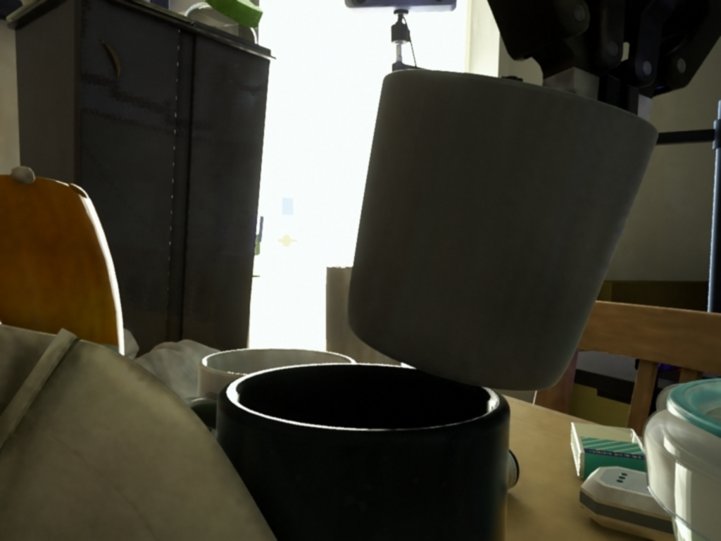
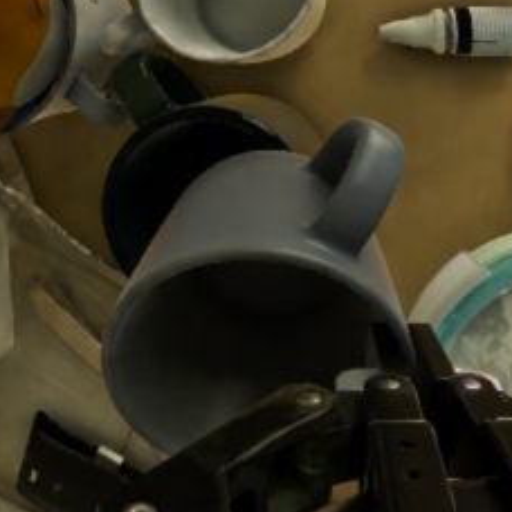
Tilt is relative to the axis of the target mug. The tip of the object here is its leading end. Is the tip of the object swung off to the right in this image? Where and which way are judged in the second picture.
No.

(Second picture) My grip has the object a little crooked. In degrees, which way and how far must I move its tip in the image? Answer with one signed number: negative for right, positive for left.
-6°

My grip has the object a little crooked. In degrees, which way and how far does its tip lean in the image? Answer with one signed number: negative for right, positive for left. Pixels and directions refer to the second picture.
6°

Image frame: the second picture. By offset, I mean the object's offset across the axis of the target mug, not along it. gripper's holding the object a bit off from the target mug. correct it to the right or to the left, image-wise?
to the left

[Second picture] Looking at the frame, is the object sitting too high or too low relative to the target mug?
Too low

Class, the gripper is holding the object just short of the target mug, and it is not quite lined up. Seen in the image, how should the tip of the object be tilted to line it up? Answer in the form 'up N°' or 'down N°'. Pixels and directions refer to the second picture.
down 13°

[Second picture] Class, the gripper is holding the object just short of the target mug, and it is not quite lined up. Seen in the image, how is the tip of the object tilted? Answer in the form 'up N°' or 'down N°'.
up 13°

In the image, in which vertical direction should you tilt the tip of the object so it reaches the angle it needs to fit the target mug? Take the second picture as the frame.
Down
